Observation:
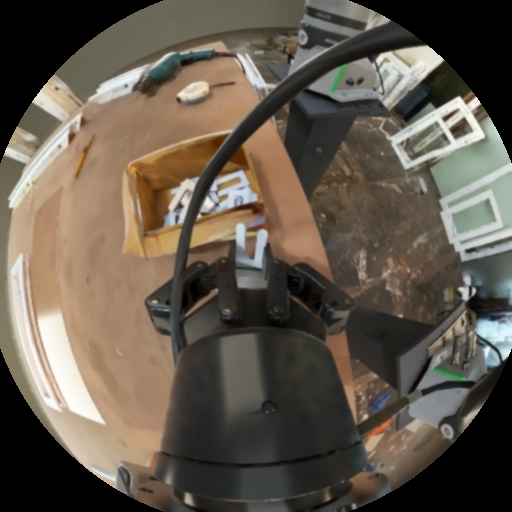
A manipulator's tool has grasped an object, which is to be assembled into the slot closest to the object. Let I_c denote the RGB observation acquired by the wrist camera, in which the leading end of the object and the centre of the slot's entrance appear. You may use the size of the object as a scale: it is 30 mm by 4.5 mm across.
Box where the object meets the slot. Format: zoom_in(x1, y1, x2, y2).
zoom_in(180, 200, 280, 300)
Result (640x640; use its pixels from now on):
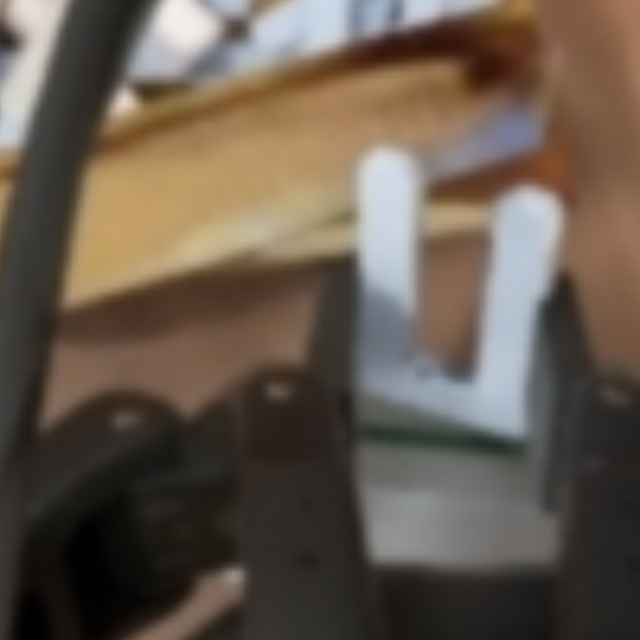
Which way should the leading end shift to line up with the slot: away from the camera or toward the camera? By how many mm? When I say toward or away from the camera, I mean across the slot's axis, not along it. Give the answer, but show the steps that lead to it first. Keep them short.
Leading end at (444, 407), slot at (420, 438)
Gap along the axis ≈ 10.1 mm
Pushed straight in, it lands at (441, 457)
Its miss has a component of 17.7 px toward the camera
Scale that way ≈ 3.04 px/mm
Offset = 17.7 / 3.04 = 5.8 mm
Answer: away, 5.8 mm
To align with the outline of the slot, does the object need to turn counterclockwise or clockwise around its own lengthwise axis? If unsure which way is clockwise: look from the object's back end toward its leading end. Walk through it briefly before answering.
Across its leading end, its midline runs from (363, 382) to (527, 433)
Matched to the slot, that would run from (357, 396) to (531, 418)
So it's rolled about 13° clockwise
Answer: counterclockwise
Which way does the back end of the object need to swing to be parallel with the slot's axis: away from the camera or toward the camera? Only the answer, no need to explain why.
away
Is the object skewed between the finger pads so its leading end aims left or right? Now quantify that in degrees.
0°
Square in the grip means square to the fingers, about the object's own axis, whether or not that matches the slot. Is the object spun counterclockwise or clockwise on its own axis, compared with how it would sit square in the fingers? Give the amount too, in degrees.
clockwise, 21°
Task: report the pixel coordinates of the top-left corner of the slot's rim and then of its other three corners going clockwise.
(338, 422), (506, 439), (504, 454), (333, 437)
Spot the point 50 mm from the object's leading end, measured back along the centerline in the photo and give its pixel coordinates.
(460, 176)
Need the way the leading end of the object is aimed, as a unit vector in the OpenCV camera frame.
[-0.07, 0.68, 0.73]
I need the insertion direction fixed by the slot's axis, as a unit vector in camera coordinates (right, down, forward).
[-0.07, 0.88, 0.47]
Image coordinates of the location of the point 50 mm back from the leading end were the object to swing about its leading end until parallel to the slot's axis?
(460, 124)
